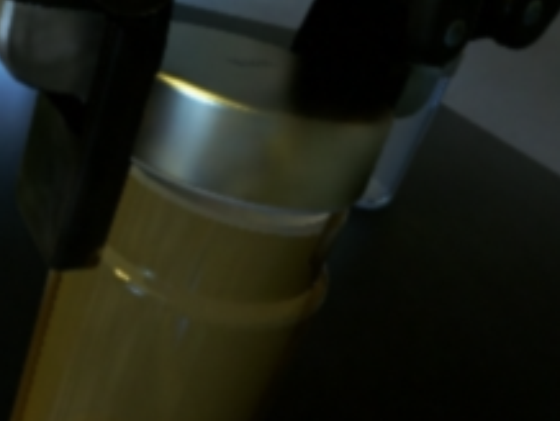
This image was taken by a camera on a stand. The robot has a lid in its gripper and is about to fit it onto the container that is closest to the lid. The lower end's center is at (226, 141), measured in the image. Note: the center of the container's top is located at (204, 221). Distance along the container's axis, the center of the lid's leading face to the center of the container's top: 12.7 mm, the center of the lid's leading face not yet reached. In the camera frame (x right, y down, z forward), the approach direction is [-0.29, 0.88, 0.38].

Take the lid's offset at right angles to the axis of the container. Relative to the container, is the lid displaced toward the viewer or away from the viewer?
Away from the viewer

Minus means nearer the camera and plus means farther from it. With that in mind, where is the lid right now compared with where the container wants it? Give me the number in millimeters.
+3.6 mm
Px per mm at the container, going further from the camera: 3.0
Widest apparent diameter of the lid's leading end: 287 px
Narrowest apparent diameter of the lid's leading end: 97 px

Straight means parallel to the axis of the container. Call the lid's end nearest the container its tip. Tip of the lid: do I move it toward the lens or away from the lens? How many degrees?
Away from the lens, 1.7°
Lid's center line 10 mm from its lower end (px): (245, 83)

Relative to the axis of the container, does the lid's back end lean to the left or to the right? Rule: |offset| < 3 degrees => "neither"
neither
